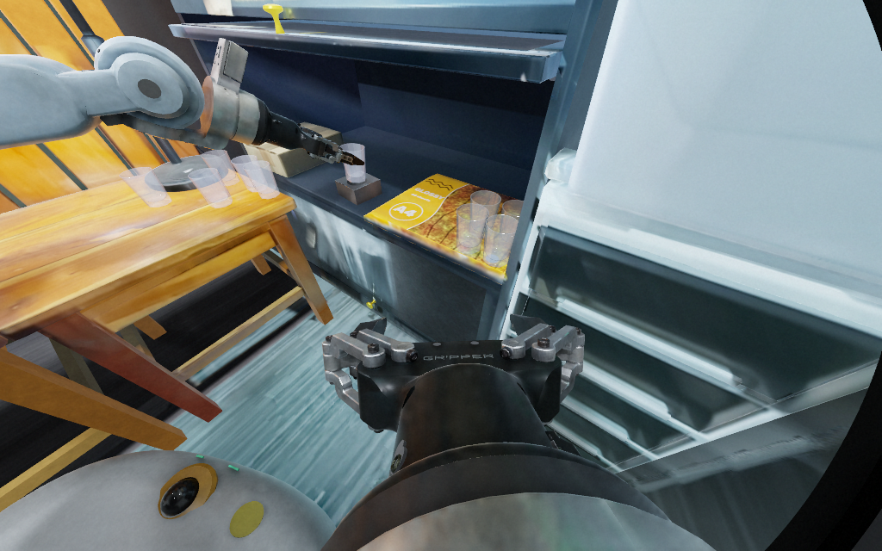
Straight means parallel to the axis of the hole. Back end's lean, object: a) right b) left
a
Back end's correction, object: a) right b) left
b
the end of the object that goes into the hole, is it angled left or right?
left
